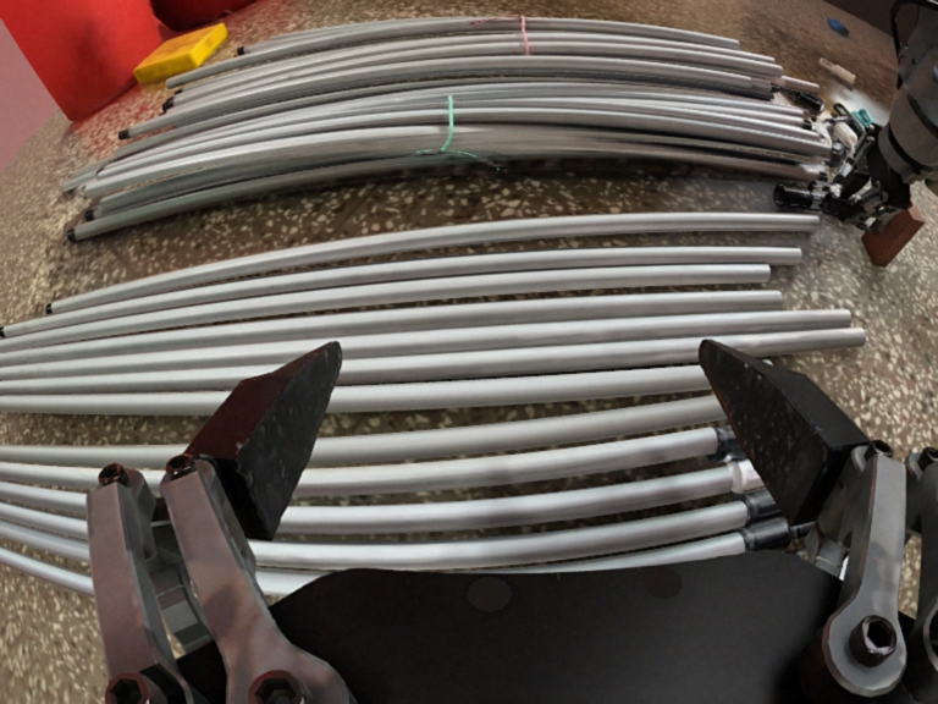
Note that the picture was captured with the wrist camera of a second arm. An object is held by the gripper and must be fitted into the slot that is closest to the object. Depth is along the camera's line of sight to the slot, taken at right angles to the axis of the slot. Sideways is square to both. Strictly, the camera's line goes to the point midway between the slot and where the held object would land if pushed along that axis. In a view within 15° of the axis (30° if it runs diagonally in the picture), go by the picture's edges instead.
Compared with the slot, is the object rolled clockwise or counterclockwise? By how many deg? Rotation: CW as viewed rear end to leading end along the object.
17.9° counterclockwise
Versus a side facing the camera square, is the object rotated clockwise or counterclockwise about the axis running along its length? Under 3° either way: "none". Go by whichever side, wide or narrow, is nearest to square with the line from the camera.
Clockwise
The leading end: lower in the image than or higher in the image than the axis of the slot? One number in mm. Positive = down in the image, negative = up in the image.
7.0
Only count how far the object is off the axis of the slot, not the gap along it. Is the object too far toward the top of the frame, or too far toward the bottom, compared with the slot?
Too far toward the bottom
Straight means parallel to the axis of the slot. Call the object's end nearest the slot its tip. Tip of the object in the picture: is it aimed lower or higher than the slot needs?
lower
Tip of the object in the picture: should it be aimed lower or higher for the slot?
higher
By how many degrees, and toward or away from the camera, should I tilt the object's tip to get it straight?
11.4 degrees, away from the camera.
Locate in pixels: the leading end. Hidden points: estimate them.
(878, 224)
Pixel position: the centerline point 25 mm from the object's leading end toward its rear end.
(863, 217)
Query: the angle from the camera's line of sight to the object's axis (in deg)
55.6
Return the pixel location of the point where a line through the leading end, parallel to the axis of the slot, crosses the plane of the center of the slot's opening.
(886, 225)
